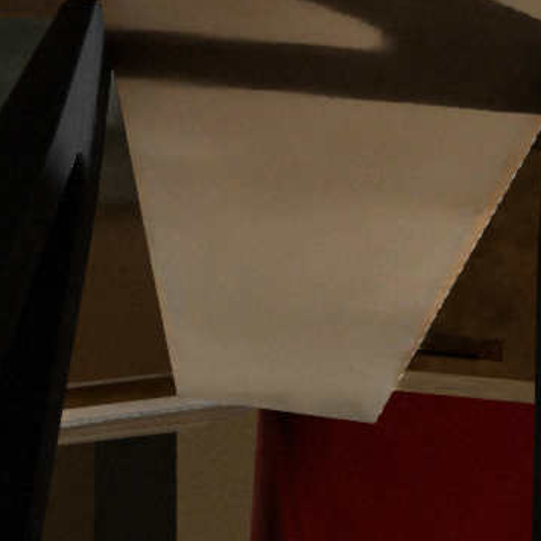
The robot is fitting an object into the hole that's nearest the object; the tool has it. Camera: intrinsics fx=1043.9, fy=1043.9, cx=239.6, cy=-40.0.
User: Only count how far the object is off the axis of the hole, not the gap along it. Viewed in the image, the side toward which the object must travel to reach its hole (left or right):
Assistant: Right
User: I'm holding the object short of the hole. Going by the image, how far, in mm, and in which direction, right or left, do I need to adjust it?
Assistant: 35.3 mm, right
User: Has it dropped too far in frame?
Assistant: Yes
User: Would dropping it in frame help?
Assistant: No
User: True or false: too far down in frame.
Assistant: True
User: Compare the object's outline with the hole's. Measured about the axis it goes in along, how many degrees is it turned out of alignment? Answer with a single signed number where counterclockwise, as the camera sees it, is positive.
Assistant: -2 degrees
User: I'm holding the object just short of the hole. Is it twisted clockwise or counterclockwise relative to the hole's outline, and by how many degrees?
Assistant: Clockwise, 2 degrees.
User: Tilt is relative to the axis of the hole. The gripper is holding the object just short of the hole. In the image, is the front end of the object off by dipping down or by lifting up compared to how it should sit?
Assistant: down
